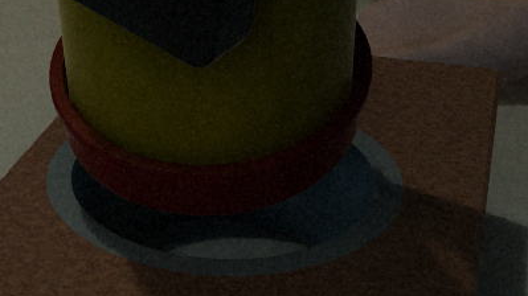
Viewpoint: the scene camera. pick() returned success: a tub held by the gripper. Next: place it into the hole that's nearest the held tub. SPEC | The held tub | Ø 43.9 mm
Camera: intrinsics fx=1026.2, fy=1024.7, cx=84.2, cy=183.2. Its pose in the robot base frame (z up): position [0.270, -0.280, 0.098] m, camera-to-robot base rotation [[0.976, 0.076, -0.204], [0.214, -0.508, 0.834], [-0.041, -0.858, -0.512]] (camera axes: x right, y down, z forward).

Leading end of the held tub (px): [209, 108]
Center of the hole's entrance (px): [221, 172]
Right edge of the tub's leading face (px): [359, 107]
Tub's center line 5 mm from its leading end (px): [208, 83]
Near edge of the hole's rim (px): [219, 259]
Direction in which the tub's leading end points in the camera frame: [0.11, 0.67, 0.73]
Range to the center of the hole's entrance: 15.4 cm
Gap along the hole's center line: 10 mm
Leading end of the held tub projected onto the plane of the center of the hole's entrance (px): [207, 171]
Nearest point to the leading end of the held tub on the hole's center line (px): [223, 110]
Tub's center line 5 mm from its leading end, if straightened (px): [209, 77]
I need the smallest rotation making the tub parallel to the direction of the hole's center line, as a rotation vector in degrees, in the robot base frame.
[-17, 1, 0]
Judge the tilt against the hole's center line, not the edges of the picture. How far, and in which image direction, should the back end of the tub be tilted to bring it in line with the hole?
2° to the right
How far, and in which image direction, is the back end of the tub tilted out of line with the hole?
2° to the left
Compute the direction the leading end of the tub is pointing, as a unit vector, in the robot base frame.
[0.01, 0.29, -0.96]
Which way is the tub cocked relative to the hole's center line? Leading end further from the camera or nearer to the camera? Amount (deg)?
17° further
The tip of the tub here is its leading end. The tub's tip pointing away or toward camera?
away
